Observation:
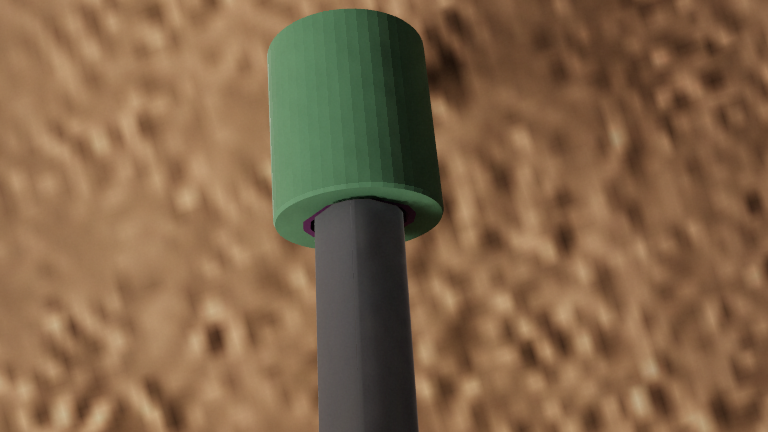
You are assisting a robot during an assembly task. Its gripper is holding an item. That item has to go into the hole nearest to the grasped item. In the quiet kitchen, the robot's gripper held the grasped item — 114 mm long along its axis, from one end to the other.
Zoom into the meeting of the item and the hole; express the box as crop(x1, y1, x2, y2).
crop(160, 52, 540, 432)
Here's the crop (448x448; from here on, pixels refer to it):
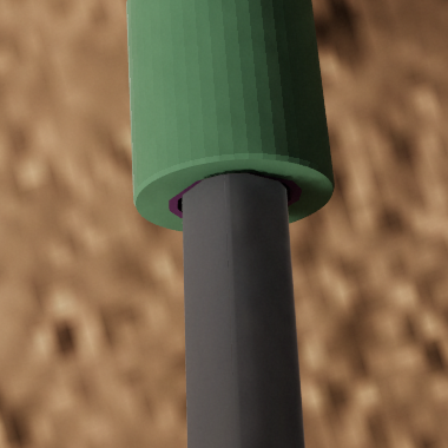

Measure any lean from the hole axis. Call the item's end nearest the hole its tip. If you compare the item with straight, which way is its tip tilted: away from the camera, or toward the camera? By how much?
Away from the camera, 3 degrees

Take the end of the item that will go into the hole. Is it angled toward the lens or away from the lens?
Away from the lens

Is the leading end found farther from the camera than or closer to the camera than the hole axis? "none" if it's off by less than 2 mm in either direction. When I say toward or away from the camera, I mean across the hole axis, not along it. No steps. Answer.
Closer

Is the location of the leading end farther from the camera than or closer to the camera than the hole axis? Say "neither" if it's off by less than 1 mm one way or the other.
Closer

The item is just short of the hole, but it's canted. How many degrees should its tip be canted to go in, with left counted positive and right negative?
+2°

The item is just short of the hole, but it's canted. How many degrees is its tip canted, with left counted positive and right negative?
-2°

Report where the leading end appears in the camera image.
[234, 196]

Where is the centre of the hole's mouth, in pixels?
[234, 200]

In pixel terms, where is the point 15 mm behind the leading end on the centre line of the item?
[239, 318]

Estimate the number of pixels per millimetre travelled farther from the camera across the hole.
3.0

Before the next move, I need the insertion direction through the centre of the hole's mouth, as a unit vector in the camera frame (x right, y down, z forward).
[-0.09, -0.92, 0.37]

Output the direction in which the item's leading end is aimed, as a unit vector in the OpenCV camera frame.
[-0.06, -0.91, 0.42]

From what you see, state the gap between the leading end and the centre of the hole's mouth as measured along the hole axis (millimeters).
1

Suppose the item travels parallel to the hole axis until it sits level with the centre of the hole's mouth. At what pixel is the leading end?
[233, 190]

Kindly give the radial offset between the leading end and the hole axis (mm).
3
